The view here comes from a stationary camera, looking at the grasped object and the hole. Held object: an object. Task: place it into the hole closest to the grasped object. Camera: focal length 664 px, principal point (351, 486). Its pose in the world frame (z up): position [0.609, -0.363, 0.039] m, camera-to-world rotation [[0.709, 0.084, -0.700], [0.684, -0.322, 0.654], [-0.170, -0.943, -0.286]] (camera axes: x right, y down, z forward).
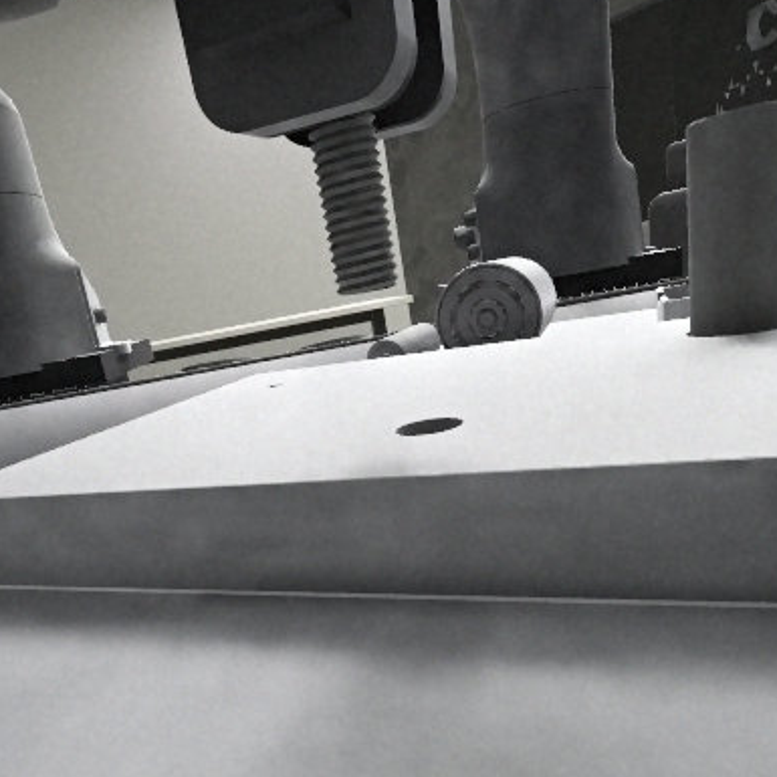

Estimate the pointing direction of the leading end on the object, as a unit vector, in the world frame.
[-0.04, 0.06, -1.00]

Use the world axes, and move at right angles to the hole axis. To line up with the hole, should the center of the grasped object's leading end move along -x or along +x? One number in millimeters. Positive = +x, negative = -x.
+3.0

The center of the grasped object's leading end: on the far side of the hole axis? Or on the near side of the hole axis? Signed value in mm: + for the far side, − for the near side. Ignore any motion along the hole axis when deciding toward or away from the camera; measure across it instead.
-1.2

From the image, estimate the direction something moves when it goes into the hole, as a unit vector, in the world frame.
[0.00, 0.00, -1.00]

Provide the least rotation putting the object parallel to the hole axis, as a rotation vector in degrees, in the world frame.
[-3, -2, 0]

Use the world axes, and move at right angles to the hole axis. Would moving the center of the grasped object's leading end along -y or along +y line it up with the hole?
+y

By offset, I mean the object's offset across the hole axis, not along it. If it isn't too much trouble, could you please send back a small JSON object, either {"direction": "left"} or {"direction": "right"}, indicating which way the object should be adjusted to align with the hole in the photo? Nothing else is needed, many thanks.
{"direction": "right"}

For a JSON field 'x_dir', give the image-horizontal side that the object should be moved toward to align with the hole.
right
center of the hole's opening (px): (428, 425)
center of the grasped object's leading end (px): (368, 289)
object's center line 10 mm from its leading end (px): (354, 203)
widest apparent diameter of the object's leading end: 64 px
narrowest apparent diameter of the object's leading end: 6 px
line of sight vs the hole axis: 77 deg
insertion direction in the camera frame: [0.17, 0.94, 0.29]
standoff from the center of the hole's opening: 18.5 mm
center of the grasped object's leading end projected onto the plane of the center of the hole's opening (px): (391, 433)
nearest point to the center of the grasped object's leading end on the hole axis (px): (408, 282)
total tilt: 4 deg
